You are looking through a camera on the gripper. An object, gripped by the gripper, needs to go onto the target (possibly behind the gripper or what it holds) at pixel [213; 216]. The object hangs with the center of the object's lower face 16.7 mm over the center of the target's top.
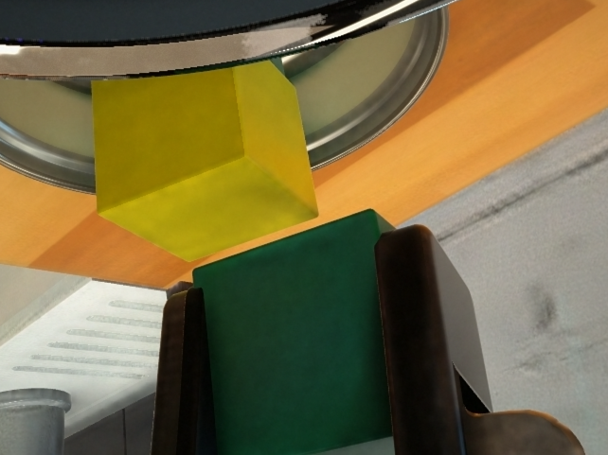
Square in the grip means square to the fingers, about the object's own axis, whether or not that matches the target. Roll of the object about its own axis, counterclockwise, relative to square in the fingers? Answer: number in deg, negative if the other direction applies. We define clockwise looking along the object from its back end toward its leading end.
+1
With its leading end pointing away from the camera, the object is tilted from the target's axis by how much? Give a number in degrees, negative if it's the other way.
-1
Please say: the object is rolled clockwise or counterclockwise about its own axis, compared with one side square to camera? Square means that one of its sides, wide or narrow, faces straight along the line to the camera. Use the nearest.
counterclockwise
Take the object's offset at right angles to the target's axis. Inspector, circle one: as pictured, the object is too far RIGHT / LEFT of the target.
Right
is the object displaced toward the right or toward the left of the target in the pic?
toward the right
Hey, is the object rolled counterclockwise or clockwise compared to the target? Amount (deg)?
counterclockwise, 1°
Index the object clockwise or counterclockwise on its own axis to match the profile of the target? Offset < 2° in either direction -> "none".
none
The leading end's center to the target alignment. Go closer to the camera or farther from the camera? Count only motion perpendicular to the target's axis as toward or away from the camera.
farther
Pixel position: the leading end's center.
(320, 264)
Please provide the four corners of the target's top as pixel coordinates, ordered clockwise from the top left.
(93, 215), (245, 156), (321, 218), (187, 264)
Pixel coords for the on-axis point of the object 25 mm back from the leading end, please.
(350, 430)
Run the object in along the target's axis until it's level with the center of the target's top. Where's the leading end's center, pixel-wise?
(303, 170)
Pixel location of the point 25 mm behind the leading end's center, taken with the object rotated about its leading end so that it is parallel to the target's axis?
(350, 429)
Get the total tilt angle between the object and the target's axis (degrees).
1°
